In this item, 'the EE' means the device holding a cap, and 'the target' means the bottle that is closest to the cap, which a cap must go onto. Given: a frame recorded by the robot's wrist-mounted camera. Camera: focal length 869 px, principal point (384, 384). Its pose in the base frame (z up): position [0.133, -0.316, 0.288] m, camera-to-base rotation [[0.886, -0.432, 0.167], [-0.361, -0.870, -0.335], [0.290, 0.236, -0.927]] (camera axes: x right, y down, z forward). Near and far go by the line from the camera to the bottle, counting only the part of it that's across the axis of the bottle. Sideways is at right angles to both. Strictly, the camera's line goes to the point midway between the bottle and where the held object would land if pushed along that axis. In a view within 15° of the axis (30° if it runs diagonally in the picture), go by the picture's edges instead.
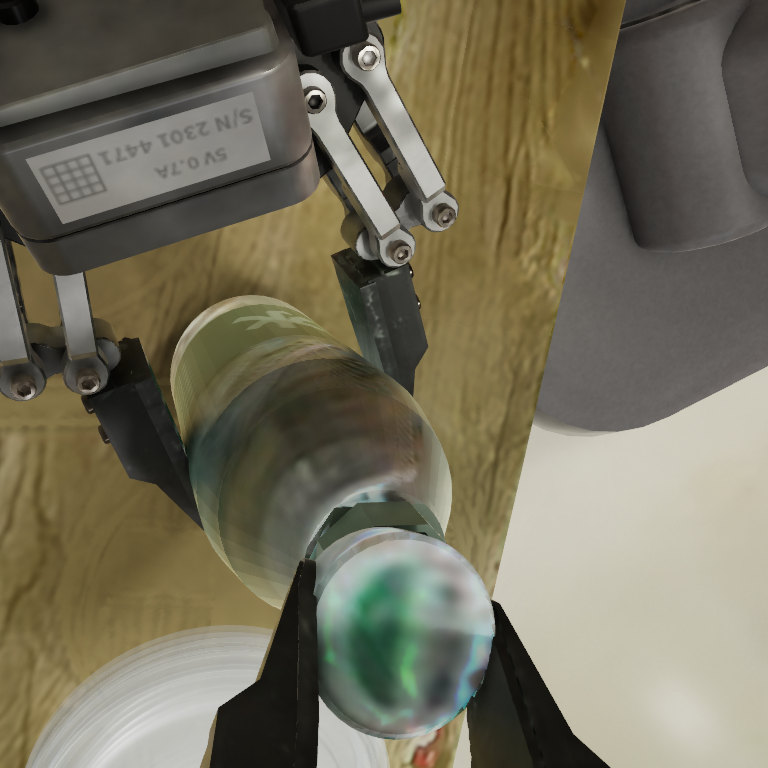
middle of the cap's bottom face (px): (381, 619)
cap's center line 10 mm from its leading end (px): (396, 631)
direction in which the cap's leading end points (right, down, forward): [-0.24, 0.08, 0.97]
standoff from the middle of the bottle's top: 5.5 mm
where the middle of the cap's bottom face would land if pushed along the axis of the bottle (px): (372, 603)
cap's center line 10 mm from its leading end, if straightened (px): (399, 650)

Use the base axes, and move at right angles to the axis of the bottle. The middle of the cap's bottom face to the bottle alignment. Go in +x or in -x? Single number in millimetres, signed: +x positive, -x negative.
4.8

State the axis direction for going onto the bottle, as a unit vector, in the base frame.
[0.00, 0.00, -1.00]

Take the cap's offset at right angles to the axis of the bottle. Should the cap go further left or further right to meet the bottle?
right

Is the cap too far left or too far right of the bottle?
left

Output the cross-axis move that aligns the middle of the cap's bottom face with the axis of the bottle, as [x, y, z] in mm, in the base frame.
[4.8, 0.3, 0.0]

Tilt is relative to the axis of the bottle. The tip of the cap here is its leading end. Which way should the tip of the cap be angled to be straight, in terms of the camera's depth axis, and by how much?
Toward the camera, 17.3°

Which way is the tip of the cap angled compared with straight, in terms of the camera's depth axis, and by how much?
Away from the camera, 17.3°
